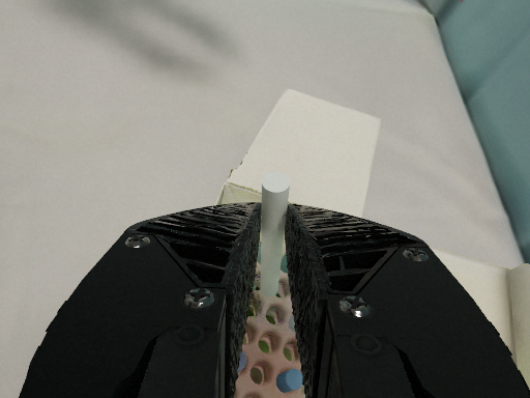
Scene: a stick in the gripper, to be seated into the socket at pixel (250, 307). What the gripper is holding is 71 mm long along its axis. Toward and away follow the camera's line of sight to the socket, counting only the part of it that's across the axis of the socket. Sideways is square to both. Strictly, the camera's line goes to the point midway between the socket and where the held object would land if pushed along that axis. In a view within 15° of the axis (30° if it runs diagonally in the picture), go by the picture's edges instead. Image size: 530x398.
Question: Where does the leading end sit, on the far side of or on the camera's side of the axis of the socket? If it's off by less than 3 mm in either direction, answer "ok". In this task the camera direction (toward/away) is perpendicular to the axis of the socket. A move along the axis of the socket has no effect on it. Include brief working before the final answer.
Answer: Leading end at x=269, y=289, socket at x=250, y=307
Gap along the axis ≈ 22.0 mm
Pushed straight in, it lands at x=261, y=301
Its miss has a component of 10.5 px away from the camera
Scale that way ≈ 2.0 px/mm
Offset = 10.5 / 2.0 = 5.2 mm
So: far side
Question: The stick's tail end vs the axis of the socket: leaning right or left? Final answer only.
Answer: left
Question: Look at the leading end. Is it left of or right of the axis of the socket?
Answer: right
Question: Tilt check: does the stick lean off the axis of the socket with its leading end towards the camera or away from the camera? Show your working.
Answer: Leading end at x=269, y=289
50 mm back along its center line: x=273, y=222
If it were straight, that would be at x=295, y=245
The difference has a component of 10.8 px away from the camera
At about 2.63 px/mm, that's 10.8 / 2.63 = 4.1 mm
Its tail end leans asin(4.1 / 50) = 5° that way, so its leading end points towards the camera
So: towards
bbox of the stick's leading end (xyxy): [260, 281, 277, 297]
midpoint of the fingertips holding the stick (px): x=273, y=217
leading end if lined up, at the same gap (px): x=257, y=295
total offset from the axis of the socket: 6.2 mm
